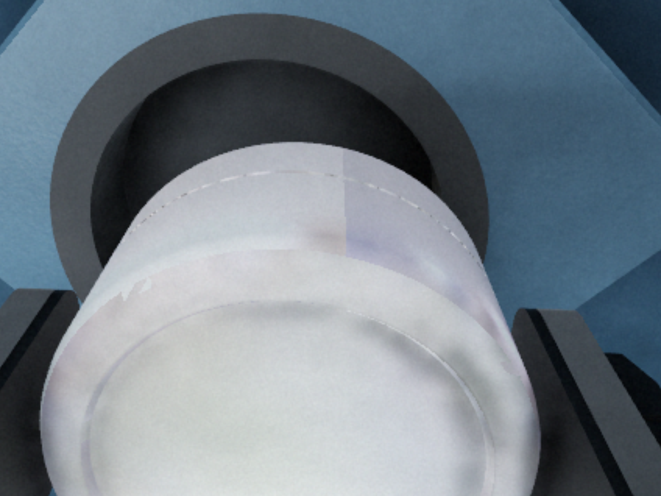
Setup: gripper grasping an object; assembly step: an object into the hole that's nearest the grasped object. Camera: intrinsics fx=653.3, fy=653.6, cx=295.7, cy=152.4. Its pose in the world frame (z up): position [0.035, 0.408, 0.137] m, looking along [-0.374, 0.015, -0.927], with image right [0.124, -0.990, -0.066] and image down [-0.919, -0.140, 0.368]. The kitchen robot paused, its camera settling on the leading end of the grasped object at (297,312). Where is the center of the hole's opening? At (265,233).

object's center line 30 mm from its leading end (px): (285,463)
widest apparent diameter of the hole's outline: 357 px
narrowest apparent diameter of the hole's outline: 313 px
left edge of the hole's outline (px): (90,204)
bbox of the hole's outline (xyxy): [91, 59, 444, 376]
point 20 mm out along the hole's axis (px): (250,298)
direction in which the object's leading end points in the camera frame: [0.05, -0.37, 0.93]
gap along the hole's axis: 15 mm
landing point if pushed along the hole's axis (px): (302,263)
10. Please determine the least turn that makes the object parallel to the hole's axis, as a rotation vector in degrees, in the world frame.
[-1, 0, 0]
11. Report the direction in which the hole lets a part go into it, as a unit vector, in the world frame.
[0.00, 0.00, -1.00]
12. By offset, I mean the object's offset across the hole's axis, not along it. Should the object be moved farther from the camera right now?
No
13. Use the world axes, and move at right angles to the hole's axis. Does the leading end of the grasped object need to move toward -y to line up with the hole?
no
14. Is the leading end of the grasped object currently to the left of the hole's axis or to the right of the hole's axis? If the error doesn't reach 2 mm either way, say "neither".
right
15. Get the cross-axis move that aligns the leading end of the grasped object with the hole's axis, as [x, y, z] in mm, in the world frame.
[4.9, 7.4, 0.0]
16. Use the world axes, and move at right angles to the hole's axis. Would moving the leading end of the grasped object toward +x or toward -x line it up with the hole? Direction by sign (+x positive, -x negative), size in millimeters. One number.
+5
